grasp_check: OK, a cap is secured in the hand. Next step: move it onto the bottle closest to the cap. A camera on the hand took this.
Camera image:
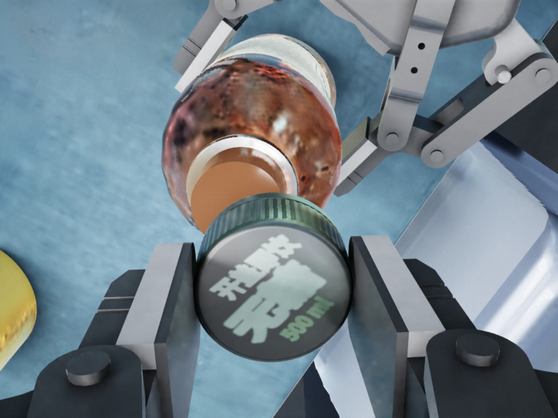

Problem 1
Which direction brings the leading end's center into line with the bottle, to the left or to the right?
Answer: Left
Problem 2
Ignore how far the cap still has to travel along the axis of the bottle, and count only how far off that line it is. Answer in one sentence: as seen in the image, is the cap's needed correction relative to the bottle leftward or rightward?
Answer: Its needed correction is leftward.
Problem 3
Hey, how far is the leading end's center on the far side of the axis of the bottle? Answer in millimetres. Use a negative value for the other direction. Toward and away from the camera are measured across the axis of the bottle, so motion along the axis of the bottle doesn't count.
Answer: -2.7
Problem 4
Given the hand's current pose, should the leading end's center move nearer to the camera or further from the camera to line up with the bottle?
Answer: Further
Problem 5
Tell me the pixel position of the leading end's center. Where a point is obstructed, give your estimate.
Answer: [272, 260]
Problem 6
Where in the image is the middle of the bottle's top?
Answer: [237, 206]
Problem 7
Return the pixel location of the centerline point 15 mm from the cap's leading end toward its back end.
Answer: [275, 295]
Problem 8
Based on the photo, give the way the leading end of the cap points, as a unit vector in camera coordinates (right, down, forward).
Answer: [-0.05, -0.34, 0.94]
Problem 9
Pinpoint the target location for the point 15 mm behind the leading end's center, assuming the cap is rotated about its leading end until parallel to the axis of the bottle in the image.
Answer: [270, 296]
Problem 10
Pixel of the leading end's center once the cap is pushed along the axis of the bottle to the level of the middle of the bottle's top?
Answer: [275, 202]
